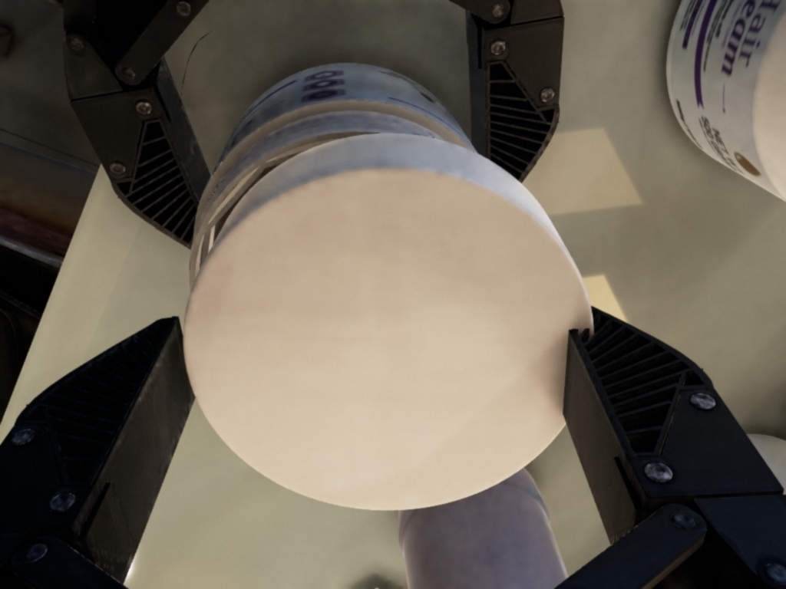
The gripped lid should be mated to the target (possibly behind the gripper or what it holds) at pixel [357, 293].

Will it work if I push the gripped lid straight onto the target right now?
No. Swing the gripped lid's tail end 4° right, pivoting on its leading end. Move the gripped lid 8.4 mm left and 2.2 mm to the near side. Then guide it straight on.
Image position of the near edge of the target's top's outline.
(337, 131)
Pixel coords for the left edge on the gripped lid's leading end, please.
(211, 324)
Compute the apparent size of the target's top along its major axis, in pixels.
329 px
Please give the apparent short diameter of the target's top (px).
289 px
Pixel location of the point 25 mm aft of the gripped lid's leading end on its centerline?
(389, 361)
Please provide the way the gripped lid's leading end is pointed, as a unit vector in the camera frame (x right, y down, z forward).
[-0.01, -0.48, 0.88]
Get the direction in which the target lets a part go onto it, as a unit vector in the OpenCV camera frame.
[-0.08, -0.47, 0.88]
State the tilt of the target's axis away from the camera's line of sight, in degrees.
28°
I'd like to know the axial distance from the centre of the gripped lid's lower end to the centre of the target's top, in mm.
8.4 mm
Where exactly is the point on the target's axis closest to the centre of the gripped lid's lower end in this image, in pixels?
(358, 307)
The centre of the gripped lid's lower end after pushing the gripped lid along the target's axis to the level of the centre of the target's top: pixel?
(386, 296)
